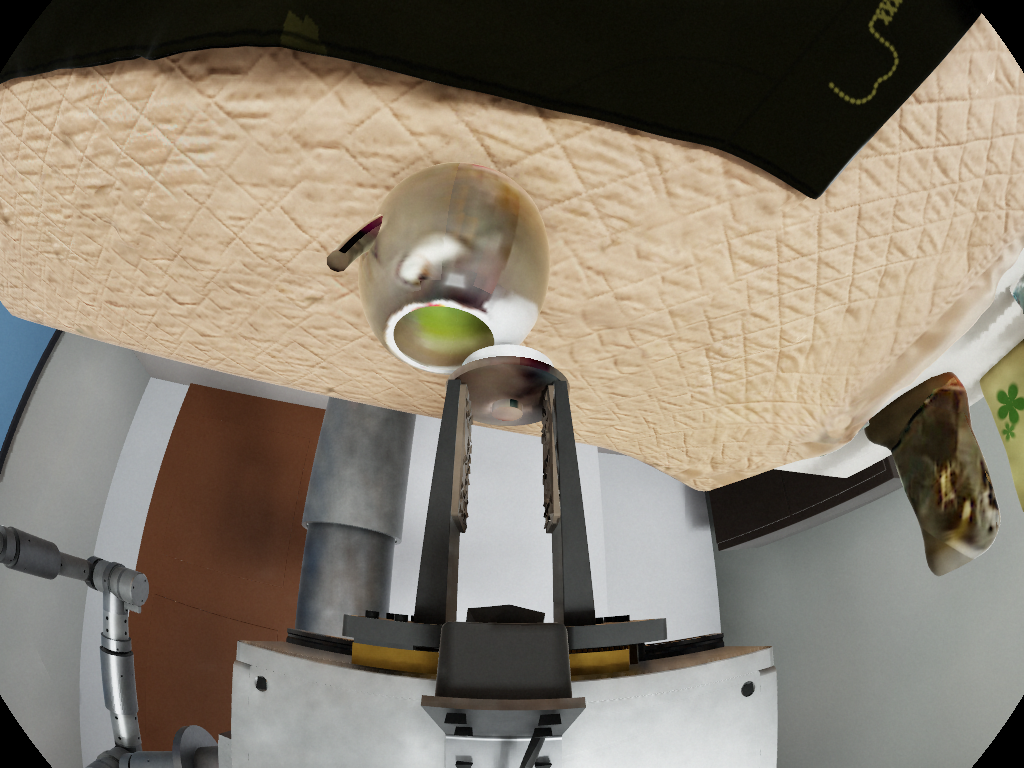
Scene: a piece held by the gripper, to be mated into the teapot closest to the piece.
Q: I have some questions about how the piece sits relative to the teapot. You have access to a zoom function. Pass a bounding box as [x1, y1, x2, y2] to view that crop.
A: [260, 160, 690, 590]
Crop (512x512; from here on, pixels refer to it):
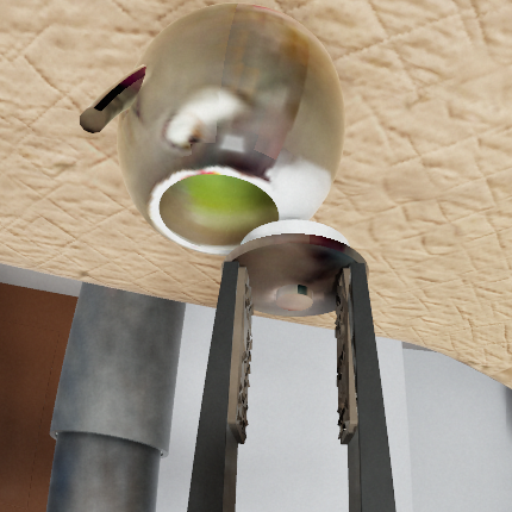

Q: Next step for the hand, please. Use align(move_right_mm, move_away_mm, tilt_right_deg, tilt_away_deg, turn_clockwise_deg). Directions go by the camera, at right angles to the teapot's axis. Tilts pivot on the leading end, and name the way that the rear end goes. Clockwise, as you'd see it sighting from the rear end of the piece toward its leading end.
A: align(-25.5, -2.4, 0, 0, 0)

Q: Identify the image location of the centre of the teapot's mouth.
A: (218, 215)

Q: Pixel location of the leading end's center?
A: (295, 253)

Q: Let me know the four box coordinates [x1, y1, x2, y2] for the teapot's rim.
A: [158, 173, 279, 250]

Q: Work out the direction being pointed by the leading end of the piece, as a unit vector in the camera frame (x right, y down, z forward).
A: [0.01, -0.85, 0.53]

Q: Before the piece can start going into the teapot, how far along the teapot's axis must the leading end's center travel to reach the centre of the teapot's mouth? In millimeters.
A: 11.1 mm

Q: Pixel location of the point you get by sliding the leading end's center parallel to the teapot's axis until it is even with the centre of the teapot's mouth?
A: (295, 225)

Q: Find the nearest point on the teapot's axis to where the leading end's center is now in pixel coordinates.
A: (214, 243)
